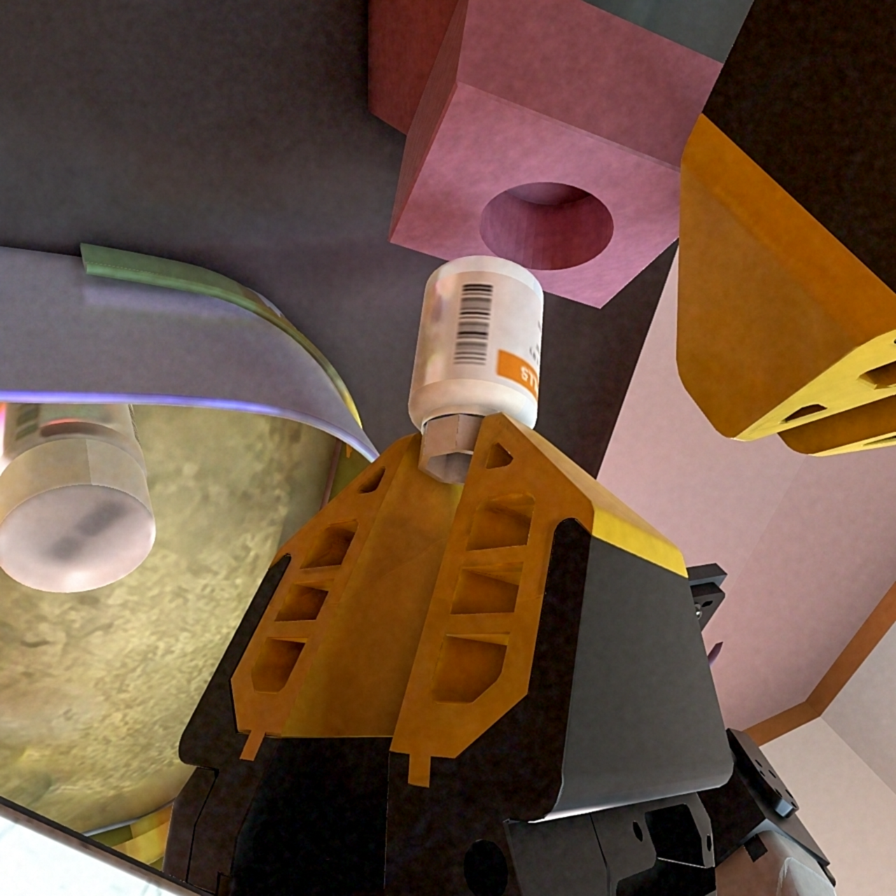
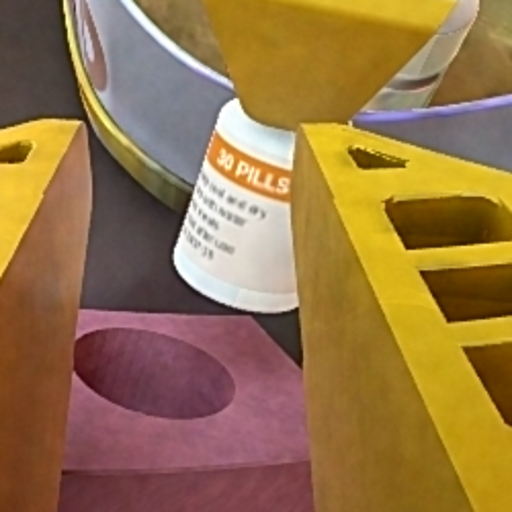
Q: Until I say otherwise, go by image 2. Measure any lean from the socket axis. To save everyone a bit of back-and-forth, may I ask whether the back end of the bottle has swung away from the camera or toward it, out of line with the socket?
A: Toward
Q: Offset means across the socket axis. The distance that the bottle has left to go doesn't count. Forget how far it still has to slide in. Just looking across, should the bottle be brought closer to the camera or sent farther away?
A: closer
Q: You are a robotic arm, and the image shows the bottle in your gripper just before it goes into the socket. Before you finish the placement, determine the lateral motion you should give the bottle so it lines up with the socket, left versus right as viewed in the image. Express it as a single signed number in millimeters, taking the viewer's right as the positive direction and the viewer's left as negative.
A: -9.9 mm
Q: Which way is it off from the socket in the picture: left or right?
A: Right
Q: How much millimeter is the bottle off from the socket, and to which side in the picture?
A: 9.9 mm to the right
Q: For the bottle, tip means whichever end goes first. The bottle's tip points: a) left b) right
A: a
